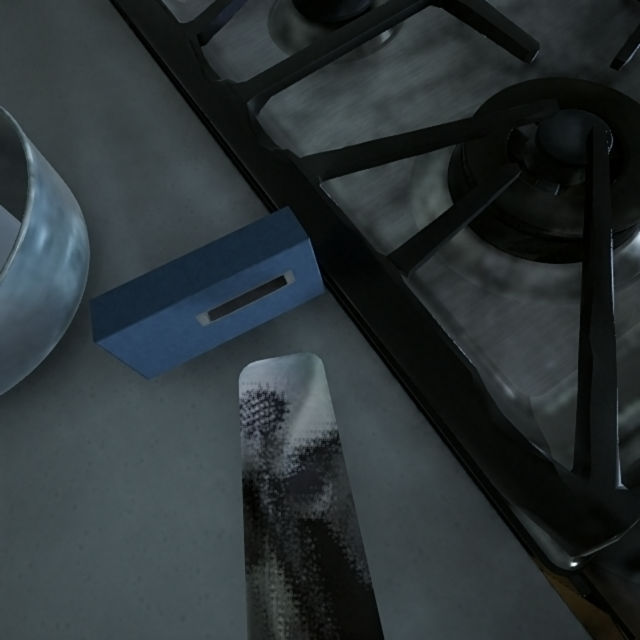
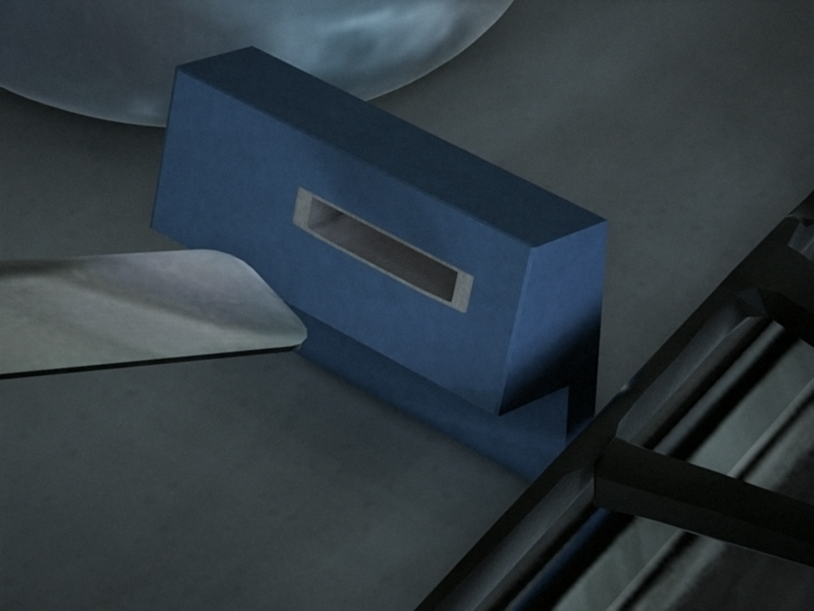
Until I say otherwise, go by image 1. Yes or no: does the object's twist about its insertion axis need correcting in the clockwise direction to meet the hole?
No
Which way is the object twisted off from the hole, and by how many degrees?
Clockwise, 8°
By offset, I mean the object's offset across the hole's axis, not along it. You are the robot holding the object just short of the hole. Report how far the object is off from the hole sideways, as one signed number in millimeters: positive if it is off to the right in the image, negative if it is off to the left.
+2.1 mm
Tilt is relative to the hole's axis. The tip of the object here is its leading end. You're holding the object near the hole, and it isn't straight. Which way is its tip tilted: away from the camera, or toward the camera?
away
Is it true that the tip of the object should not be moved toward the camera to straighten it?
No
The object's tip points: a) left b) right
b
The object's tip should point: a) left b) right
a
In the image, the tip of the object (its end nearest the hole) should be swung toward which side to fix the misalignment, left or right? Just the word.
left
